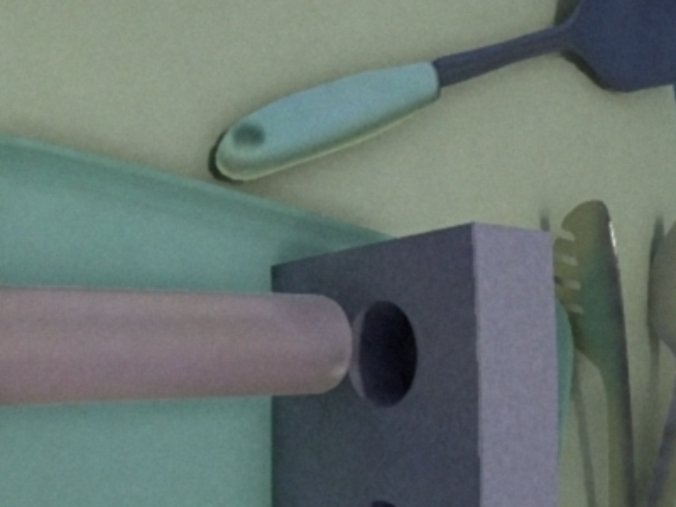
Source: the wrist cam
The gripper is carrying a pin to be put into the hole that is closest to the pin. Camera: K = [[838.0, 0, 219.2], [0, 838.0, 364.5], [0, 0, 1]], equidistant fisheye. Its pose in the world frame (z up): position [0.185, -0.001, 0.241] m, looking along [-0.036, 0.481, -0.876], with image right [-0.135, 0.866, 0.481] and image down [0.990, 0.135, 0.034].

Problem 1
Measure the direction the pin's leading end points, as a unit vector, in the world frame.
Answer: [-0.15, 0.99, -0.07]
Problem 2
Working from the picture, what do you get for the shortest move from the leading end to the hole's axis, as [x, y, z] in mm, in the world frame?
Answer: [3.0, 0.5, 11.1]
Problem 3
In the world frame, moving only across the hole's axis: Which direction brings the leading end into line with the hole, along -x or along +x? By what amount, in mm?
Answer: +x, 3 mm
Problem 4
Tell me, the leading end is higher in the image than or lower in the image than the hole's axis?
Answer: Higher
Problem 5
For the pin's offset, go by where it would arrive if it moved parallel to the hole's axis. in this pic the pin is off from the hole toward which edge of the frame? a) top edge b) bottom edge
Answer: a
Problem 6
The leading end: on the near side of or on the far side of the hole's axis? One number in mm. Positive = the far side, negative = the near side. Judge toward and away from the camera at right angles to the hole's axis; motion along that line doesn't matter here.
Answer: 11
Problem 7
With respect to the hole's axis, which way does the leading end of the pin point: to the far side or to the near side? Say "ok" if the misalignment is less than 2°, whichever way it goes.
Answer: Far side
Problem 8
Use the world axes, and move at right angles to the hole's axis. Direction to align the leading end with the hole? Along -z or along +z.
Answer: +z
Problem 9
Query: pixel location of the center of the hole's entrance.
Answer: x=380, y=354
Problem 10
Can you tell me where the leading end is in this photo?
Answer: x=322, y=344
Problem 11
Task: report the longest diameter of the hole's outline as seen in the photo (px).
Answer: 108 px
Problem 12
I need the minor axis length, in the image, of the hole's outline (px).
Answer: 70 px
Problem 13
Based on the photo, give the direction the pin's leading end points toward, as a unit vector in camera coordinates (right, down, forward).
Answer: [0.84, -0.02, 0.54]
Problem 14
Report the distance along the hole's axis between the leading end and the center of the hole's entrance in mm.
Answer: 14 mm
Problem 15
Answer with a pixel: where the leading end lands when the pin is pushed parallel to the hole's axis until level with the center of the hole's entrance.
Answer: x=357, y=343
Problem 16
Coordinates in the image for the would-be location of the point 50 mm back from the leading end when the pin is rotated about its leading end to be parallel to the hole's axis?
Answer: x=175, y=346
